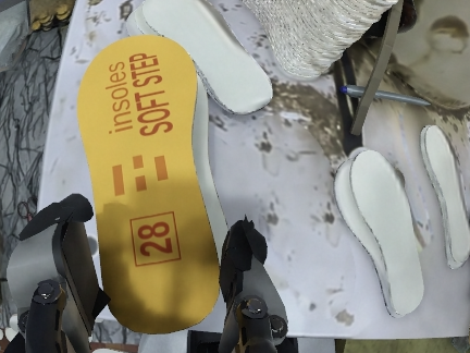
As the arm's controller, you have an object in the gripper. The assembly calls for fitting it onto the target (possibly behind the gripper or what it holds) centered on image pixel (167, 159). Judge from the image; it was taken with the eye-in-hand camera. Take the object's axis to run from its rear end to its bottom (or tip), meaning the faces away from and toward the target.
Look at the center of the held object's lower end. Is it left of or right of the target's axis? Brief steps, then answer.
Bottom at (137, 148), target at (167, 159)
Gap along the axis ≈ 50.0 mm
Pushed straight on, it lands at (149, 169)
Its miss has a component of 20.3 px left
Scale that way ≈ 1.4 px/mm
Offset = 20.3 / 1.4 = 14.5 mm
So: Left
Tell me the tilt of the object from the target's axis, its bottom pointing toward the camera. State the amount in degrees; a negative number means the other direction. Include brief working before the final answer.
If it were straight, the object would be seen about 20° from end-on
It's seen about 33° from end-on
Its rear end leans 33 - 20 = 13° away from the camera, so its bottom points toward the camera
So: 13
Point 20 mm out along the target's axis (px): (165, 151)
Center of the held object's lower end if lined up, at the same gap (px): (161, 135)
